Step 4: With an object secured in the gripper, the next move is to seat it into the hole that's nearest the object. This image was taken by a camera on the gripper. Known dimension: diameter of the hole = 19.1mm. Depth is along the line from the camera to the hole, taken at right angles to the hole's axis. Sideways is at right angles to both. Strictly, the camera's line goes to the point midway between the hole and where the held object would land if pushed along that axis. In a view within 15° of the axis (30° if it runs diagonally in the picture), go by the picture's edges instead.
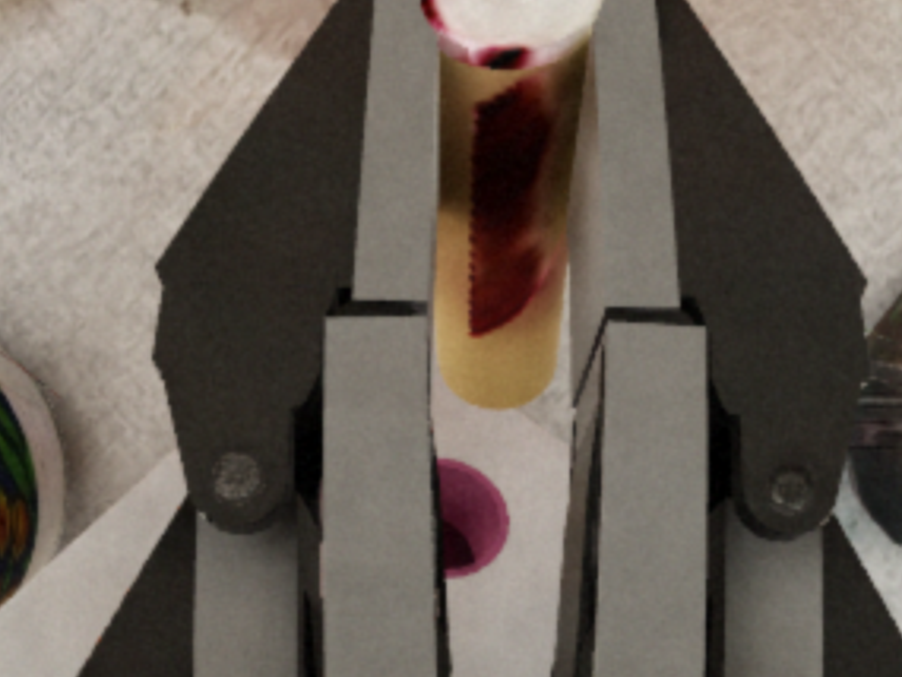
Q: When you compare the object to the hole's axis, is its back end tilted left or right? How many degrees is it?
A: left, 10°

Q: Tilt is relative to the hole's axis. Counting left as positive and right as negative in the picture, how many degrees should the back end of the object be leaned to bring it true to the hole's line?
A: -10°

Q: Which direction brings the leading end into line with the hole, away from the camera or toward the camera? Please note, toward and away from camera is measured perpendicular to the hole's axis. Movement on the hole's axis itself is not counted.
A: toward

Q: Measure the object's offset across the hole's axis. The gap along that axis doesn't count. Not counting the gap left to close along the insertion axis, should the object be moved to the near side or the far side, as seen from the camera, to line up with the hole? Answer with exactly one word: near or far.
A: near

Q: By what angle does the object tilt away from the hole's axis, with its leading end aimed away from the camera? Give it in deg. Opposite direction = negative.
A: +10

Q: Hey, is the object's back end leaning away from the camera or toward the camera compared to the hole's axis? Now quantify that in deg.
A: toward, 10°

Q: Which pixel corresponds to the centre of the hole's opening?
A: (444, 516)

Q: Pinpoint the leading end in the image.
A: (497, 358)

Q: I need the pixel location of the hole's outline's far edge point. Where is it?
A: (464, 471)

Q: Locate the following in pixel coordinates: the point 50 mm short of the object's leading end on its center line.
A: (505, 127)

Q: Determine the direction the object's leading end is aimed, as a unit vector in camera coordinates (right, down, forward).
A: [0.00, 0.61, 0.79]

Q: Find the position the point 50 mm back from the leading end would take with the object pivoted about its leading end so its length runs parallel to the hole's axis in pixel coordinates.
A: (608, 105)

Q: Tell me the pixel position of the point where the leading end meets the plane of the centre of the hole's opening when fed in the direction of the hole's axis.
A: (445, 474)

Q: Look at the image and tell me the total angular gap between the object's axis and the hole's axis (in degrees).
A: 15°
